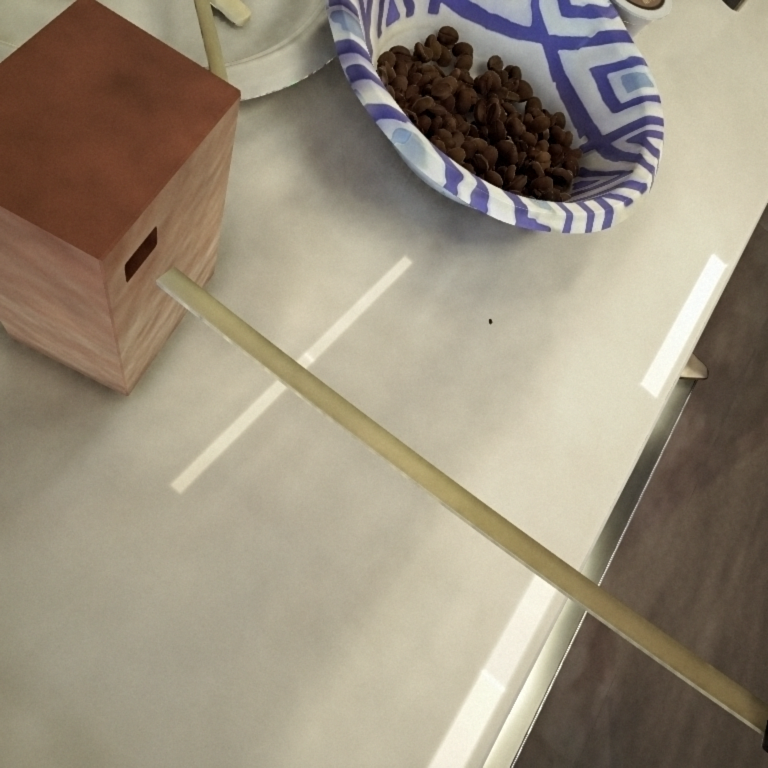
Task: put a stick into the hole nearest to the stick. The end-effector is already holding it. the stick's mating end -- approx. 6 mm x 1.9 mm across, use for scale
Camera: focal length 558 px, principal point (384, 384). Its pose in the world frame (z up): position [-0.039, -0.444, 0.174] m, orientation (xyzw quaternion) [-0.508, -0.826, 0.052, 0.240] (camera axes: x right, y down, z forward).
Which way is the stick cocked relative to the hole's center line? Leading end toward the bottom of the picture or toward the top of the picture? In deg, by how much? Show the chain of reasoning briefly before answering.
Leading end at (165, 275)
50 mm back along its center line: (357, 412)
If it were straight, that would be at (370, 388)
The difference has a component of 25.6 px toward the bottom of the picture
At about 4.66 px/mm, that's 25.6 / 4.66 = 5.5 mm
Its back end leans asin(5.5 / 50) = 6° that way, so its leading end points toward the top of the picture
So: Up, 6°
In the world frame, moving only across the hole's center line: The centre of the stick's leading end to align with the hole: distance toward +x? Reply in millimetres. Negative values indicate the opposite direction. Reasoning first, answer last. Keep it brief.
Move toward the bottom of the picture ≈ -1.4 mm, along [0.90, 0.00, -0.44]
Move away from the viewer ≈ -1.7 mm, along [-0.44, 0.00, -0.90]
x: -1.4 × 0.9 + -1.7 × -0.44 = -0.5 mm
So: -0.5
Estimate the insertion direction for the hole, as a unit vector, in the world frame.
[0.00, -1.00, 0.00]
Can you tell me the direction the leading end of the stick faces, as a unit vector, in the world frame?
[-0.20, -0.97, -0.16]
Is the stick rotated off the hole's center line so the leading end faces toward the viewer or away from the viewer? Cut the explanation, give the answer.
Away
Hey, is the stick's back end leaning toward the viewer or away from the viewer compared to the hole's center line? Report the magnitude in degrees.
Toward, 13°
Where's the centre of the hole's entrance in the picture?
(141, 254)
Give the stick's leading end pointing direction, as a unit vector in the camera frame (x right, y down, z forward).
[-0.81, -0.57, 0.07]
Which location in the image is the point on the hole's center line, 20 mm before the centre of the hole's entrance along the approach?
(229, 303)
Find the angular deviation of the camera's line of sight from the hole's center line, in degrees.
73°
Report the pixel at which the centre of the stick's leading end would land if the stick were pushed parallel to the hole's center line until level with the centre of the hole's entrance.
(140, 261)
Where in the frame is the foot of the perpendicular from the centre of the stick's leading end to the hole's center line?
(166, 268)
